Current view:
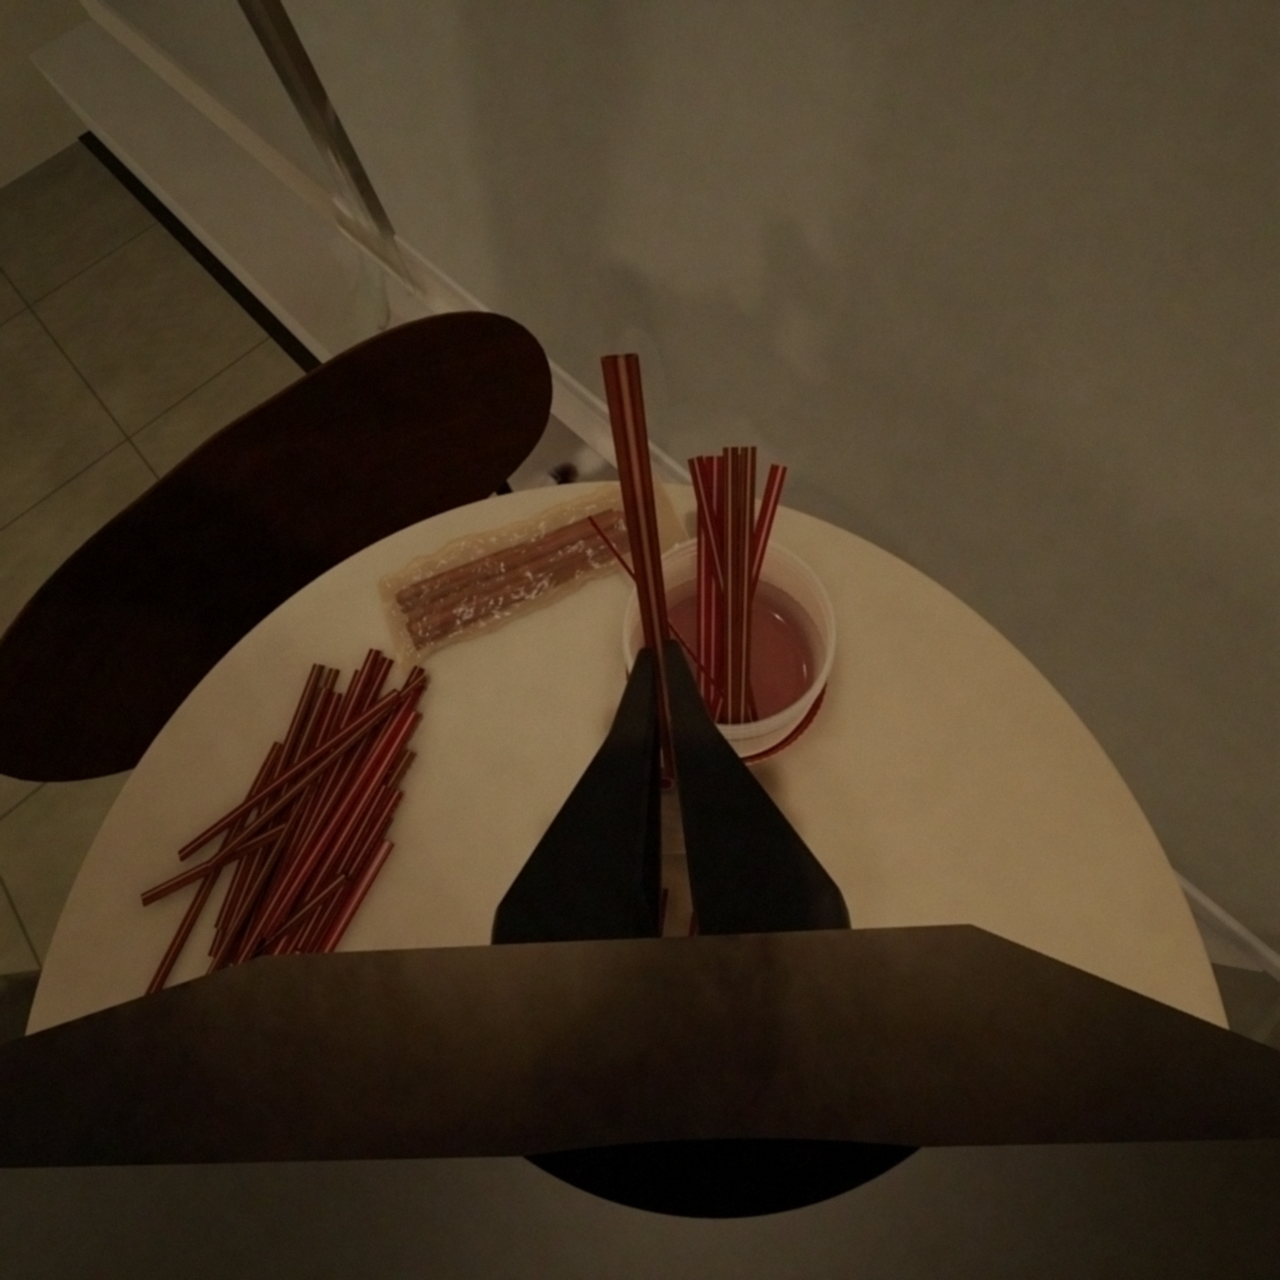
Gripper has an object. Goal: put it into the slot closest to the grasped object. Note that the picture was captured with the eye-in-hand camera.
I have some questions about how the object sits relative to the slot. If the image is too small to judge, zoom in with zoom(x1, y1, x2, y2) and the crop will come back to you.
zoom(600, 720, 770, 890)
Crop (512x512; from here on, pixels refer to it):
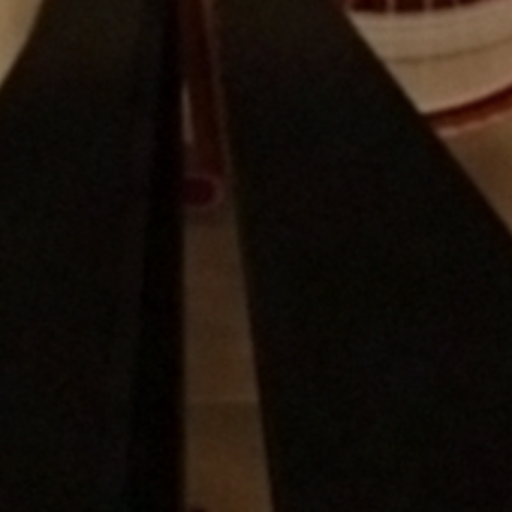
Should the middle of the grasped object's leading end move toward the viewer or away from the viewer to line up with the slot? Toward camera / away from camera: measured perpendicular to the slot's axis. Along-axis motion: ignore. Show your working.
Leading end at (227, 166), slot at (180, 192)
Gap along the axis ≈ 21.9 mm
Pushed straight in, it lands at (244, 257)
Its miss has a component of 77.8 px toward the viewer
Scale that way ≈ 8.3 px/mm
Offset = 77.8 / 8.3 = 9.4 mm
Answer: Away
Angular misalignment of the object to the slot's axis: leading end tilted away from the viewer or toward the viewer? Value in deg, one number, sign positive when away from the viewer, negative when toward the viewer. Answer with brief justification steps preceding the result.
Leading end at (227, 166)
20 mm back along its center line: (212, 55)
If it were straight, that would be at (208, 68)
The difference has a component of 12.5 px away from the viewer
At about 9.36 px/mm, that's 12.5 / 9.36 = 1.3 mm
Its back end leans asin(1.3 / 20) = 4° that way, so its leading end points toward the viewer
Answer: -4
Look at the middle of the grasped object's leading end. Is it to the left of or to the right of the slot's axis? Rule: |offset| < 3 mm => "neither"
Right
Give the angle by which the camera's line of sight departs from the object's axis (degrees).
31°
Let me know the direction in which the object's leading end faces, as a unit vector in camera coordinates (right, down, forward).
[0.11, 0.68, 0.72]
